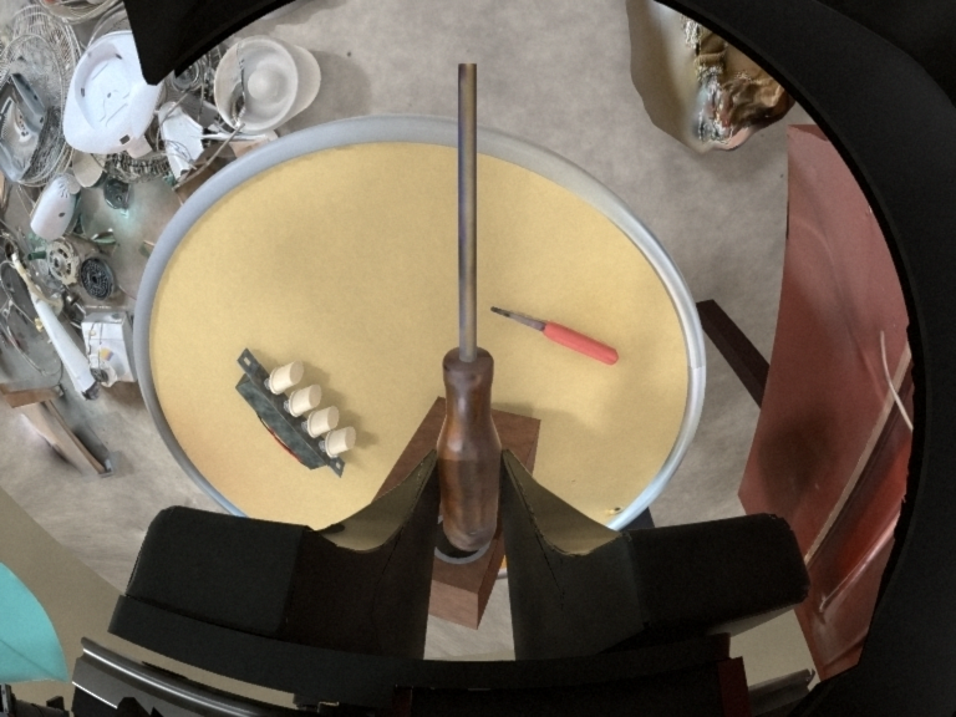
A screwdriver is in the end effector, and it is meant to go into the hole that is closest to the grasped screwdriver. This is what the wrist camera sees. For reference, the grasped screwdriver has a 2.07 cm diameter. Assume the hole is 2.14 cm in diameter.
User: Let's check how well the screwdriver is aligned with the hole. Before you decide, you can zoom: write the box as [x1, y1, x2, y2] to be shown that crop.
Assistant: [330, 390, 560, 620]
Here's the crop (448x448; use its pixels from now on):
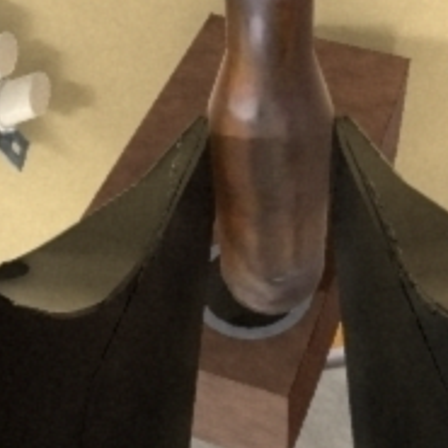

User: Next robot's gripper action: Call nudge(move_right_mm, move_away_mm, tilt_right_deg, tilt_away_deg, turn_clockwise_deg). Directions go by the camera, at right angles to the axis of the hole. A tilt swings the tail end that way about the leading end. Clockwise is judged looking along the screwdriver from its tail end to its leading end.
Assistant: nudge(-4.5, 2.1, 0, -2, 0)
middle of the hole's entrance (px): (251, 285)
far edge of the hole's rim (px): (250, 244)
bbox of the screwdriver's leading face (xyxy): [228, 246, 316, 317]
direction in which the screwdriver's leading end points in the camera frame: [-0.01, 0.84, 0.54]
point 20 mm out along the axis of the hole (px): (248, 232)
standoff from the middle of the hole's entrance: 5 mm
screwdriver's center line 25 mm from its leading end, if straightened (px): (271, 211)
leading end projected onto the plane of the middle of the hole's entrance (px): (272, 293)
